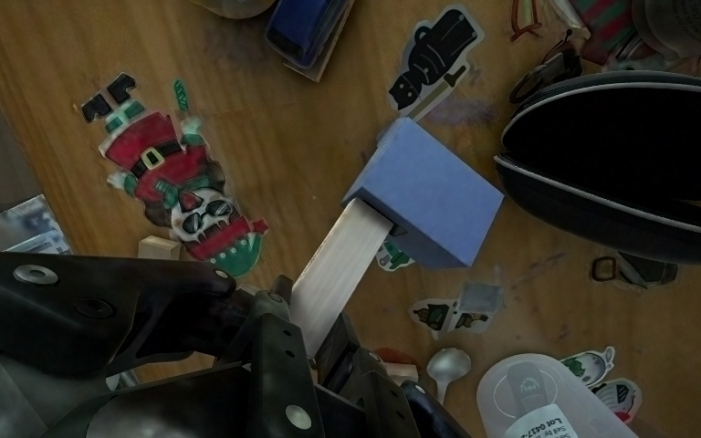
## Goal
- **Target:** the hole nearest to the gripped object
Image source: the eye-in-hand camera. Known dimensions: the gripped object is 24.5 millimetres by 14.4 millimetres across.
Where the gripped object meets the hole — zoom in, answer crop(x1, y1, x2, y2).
crop(180, 130, 430, 380)
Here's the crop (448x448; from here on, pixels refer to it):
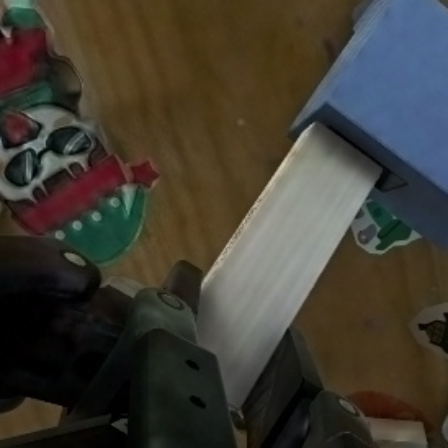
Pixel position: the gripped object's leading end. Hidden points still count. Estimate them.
(342, 149)
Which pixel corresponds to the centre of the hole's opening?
(357, 161)
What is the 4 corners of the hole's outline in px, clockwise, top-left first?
(313, 140), (332, 127), (406, 182), (380, 190)
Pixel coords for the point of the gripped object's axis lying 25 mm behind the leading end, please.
(298, 218)
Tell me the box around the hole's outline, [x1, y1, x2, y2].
[313, 127, 406, 190]
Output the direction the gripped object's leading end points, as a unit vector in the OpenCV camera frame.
[0.52, -0.79, 0.31]
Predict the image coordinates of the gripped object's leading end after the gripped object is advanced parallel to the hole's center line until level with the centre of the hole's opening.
(344, 145)
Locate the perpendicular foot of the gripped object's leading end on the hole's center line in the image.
(355, 164)
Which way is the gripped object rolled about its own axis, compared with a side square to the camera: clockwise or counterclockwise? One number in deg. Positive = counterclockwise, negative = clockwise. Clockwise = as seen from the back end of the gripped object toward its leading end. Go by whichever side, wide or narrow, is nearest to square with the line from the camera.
-10
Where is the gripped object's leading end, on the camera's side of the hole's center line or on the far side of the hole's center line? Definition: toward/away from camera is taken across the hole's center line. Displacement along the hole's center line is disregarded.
camera's side
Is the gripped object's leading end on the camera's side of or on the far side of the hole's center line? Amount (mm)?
5 mm to the camera's side
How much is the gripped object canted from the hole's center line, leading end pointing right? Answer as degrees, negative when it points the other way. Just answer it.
0
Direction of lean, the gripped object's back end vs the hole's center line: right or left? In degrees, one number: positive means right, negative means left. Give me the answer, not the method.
0
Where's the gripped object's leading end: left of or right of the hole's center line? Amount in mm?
6 mm left
